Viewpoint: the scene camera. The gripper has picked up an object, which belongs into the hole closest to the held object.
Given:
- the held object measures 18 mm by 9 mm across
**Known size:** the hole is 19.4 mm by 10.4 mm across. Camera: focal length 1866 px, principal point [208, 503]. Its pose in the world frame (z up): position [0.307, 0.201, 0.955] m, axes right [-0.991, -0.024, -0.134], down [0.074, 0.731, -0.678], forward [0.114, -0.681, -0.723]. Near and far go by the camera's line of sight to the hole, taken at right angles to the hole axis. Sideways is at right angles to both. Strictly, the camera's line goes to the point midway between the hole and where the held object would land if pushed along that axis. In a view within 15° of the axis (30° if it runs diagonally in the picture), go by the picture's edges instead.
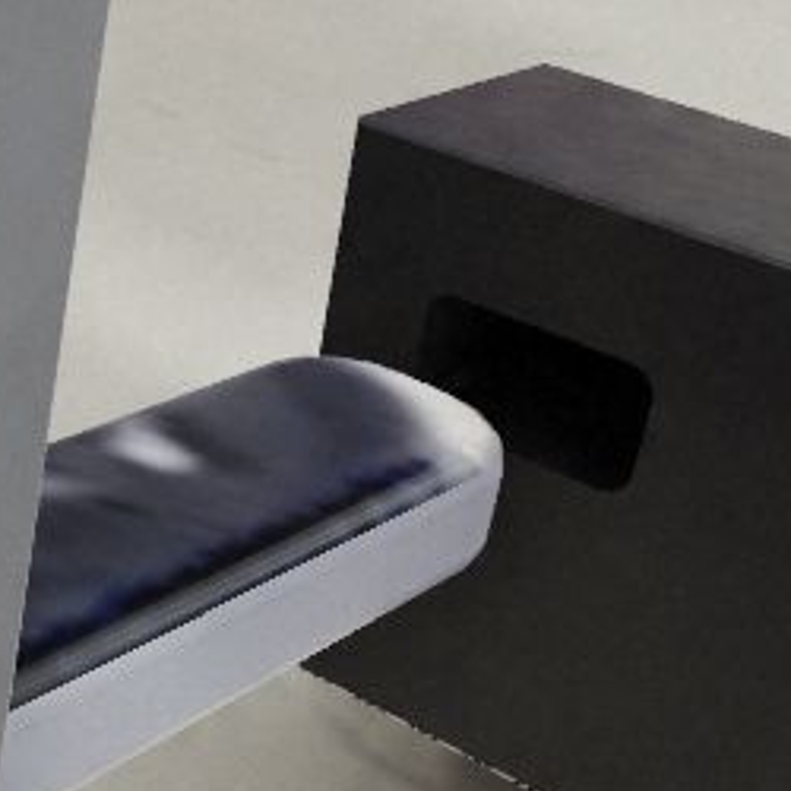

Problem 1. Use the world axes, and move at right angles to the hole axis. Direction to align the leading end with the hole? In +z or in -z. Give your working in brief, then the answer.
Move down in the image ≈ 0.7 mm, along [-0.41, 0.65, -0.64]
Move away from the camera ≈ 3.1 mm, along [0.73, -0.19, -0.66]
z: 0.7 × -0.64 + 3.1 × -0.66 = -2.5 mm
=> -z

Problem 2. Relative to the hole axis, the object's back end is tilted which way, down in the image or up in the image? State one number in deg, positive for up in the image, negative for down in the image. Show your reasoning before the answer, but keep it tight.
Leading end at [421, 438]
30 mm back along its center line: [123, 574]
If it were straight, that would be at [131, 592]
The difference has a component of 19.3 px up in the image
At about 18.14 px/mm, that's 19.3 / 18.14 = 1.1 mm
Its back end leans asin(1.1 / 30) = 2° that way, so its leading end points down in the image
=> 2

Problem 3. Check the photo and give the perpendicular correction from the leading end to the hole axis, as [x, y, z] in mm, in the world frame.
[2.0, -0.2, -2.5]

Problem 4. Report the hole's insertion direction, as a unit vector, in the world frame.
[-0.55, -0.73, -0.40]

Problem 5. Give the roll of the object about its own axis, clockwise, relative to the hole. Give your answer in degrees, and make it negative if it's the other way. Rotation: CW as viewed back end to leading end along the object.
1

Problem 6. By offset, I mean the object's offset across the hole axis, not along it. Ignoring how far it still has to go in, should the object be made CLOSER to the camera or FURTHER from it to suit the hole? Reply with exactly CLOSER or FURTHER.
FURTHER

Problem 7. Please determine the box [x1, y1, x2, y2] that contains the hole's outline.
[407, 286, 659, 501]

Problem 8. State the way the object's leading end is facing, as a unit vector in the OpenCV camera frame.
[0.63, -0.28, 0.73]

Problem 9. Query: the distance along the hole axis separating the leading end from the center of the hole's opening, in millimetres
18.4 mm

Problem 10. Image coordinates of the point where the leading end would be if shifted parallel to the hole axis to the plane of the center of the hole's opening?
[553, 367]

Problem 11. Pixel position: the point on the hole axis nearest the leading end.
[393, 464]
